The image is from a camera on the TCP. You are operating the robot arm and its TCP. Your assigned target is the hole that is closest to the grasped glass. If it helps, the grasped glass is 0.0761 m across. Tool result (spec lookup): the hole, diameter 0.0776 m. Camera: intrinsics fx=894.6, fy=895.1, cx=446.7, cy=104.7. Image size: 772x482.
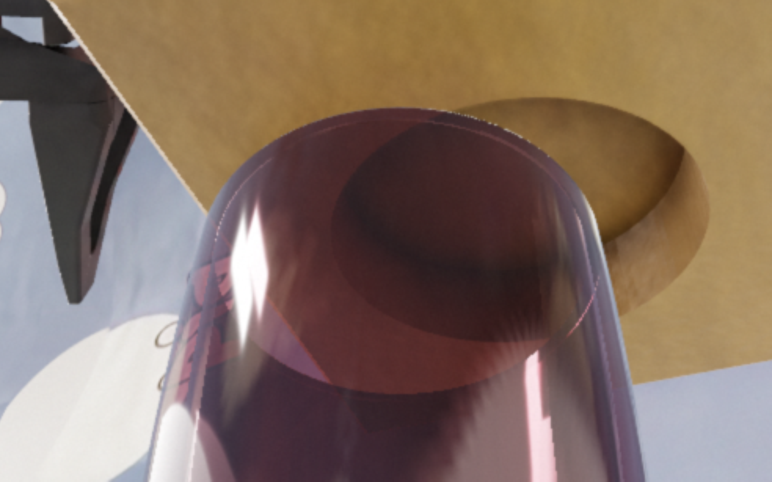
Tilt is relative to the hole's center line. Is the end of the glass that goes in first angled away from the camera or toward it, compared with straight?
away
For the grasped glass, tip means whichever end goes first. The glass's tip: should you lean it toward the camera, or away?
toward
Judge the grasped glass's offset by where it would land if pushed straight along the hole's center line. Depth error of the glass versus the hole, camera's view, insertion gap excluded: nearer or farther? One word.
nearer
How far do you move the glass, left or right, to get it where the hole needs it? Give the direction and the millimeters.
23.8 mm right
